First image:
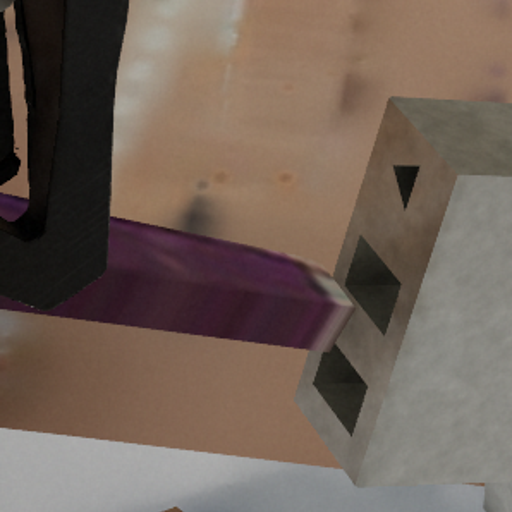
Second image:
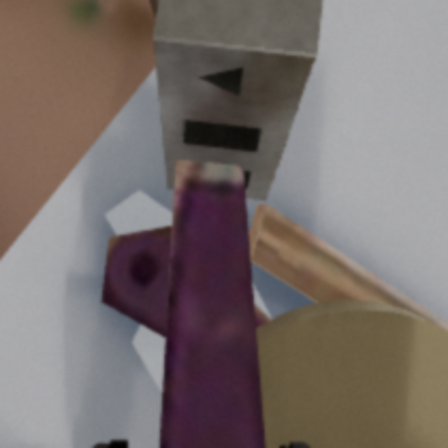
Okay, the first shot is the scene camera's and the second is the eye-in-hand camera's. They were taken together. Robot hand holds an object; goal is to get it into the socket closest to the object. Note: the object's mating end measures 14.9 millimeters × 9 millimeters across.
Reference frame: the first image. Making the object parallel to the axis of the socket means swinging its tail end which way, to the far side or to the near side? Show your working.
If it were straight, the object would be seen about 61° from end-on
It's seen about 48° from end-on
Its tail end leans 61 - 48 = 13° to the near side, so its leading end points to the far side
Final answer: far side

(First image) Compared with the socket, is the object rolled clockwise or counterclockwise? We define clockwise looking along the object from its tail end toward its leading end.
clockwise

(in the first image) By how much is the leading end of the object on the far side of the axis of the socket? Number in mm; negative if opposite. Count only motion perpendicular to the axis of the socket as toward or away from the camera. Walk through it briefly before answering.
The first image: leading end at (325, 306), socket at (372, 284)
The second image: leading end at (207, 174), socket at (220, 136)
Let g be the gap along the axis, d the offset away from the first image's camera, and s the offset downward in the first image
s ≈ 3.6 mm
In the first image it looks 7.6 mm out along the axis: 0.86 g + 0.5 d = 7.6
In the second image it looks -1.7 mm across the axis (right is positive): -0.84 d + 0.54 s = -1.7
Solving: g = 6.3 mm, d = 4.3 mm
Final answer: +4.3

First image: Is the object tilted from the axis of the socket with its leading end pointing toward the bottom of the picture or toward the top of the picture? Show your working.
Leading end at (325, 306)
30 mm back along its center line: (184, 281)
If it were straight, that would be at (159, 305)
The difference has a component of 24.0 px toward the top of the picture
At about 6.39 px/mm, that's 24.0 / 6.39 = 3.8 mm
Its tail end leans asin(3.8 / 30) = 7° that way, so its leading end points toward the bottom of the picture
Final answer: down

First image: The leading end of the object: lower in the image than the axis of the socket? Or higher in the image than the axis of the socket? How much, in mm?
3.6 mm lower

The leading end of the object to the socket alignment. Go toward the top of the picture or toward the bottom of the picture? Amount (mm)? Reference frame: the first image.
3.6 mm up
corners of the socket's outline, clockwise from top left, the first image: (360, 234), (401, 284), (384, 336), (344, 285)
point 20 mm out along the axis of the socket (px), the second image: (208, 229)
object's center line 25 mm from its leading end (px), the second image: (208, 280)
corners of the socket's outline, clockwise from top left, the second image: (182, 119), (262, 128), (256, 152), (182, 143)
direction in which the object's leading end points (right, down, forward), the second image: [0.02, -0.92, 0.39]
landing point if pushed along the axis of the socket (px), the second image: (211, 147)
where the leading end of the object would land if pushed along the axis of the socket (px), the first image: (359, 306)

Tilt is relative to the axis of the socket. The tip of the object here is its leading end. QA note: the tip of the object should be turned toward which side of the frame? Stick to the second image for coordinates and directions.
Right
